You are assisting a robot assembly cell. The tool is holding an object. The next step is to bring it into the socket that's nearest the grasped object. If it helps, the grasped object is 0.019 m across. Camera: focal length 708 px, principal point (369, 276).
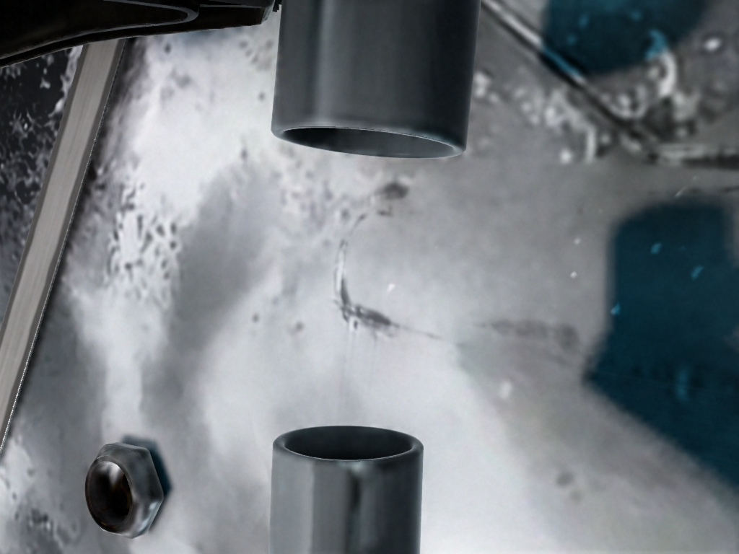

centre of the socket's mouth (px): (368, 143)
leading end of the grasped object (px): (348, 438)
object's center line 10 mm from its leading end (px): (345, 518)
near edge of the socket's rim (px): (368, 130)
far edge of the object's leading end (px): (349, 424)
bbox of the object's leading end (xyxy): [272, 424, 423, 456]
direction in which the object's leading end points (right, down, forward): [0.03, -1.00, 0.02]
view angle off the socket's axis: 82 degrees
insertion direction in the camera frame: [0.10, -0.99, -0.05]
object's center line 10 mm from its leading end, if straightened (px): (341, 515)
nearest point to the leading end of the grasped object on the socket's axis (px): (342, 412)
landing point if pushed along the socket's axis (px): (378, 130)

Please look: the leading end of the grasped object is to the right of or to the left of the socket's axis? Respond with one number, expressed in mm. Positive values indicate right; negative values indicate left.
1

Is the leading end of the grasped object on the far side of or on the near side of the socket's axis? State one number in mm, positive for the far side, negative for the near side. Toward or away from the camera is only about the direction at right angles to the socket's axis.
-13

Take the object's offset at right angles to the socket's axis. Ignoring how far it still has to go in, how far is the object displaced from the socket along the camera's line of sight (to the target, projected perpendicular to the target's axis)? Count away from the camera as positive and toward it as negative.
-13 mm

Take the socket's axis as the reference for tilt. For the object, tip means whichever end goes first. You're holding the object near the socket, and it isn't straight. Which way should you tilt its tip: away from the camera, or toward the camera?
toward

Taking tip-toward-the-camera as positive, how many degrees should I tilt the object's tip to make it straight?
4 degrees

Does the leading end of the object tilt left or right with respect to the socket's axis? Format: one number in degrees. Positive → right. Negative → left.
-4

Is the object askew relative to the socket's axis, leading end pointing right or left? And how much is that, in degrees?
left, 4 degrees
